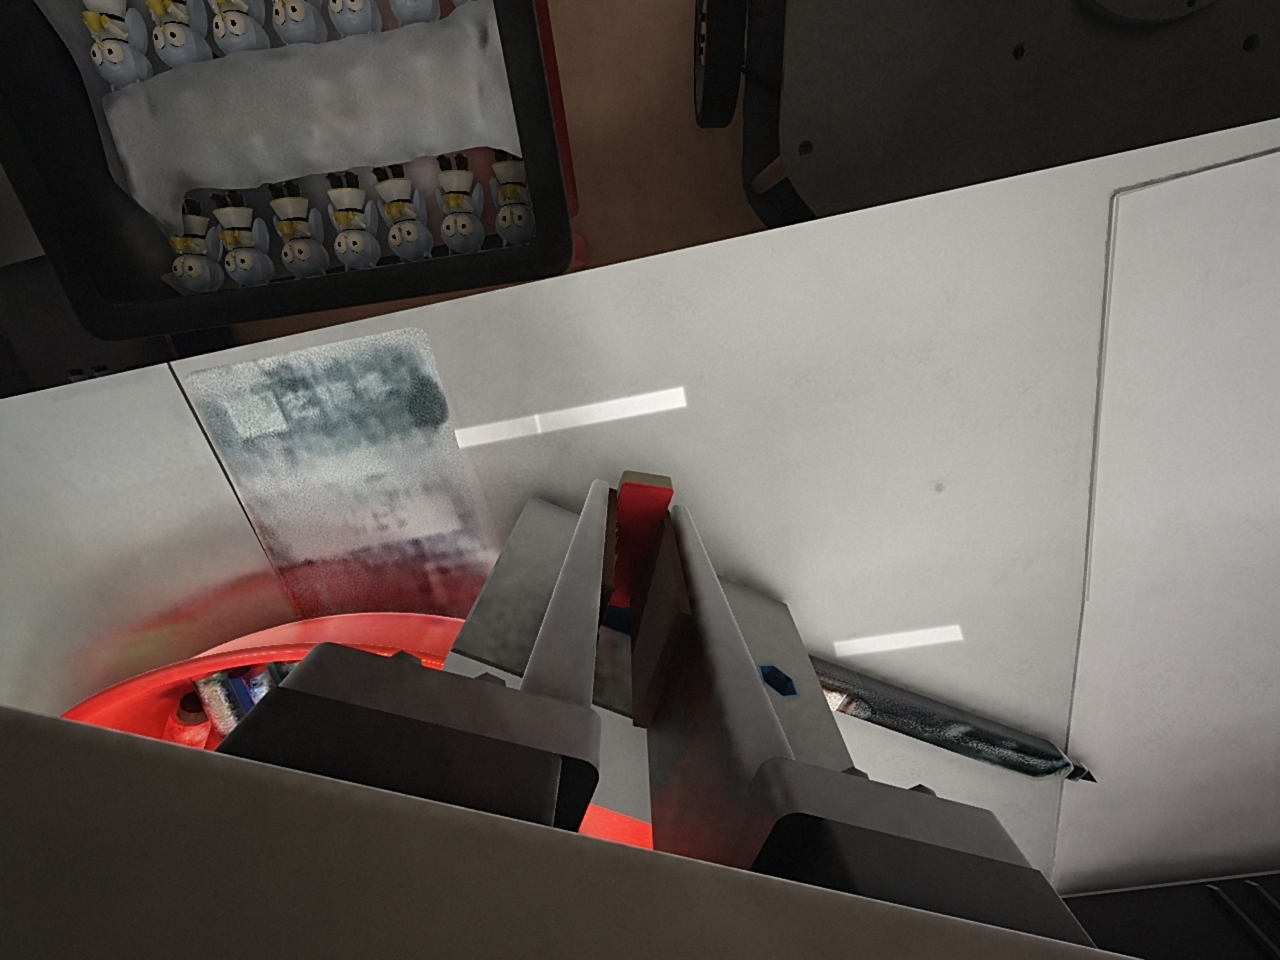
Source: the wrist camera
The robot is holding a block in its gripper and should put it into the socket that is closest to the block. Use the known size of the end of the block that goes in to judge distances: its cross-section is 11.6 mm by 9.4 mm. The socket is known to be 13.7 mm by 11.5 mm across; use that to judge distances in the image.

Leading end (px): (605, 595)
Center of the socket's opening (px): (615, 615)
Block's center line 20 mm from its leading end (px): (629, 528)
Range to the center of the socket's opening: 14.0 cm
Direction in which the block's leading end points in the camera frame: [-0.31, 0.89, 0.32]
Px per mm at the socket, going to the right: 3.9
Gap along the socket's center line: 2.5 mm
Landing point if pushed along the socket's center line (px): (601, 602)
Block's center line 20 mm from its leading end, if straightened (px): (638, 532)
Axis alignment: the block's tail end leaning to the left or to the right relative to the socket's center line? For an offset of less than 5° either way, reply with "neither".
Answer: Left
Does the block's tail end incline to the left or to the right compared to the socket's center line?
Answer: Left
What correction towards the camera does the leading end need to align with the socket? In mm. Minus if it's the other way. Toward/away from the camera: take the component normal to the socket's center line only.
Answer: 1.8
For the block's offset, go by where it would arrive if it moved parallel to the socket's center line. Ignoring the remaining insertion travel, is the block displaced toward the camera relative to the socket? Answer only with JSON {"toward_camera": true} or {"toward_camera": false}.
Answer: {"toward_camera": false}
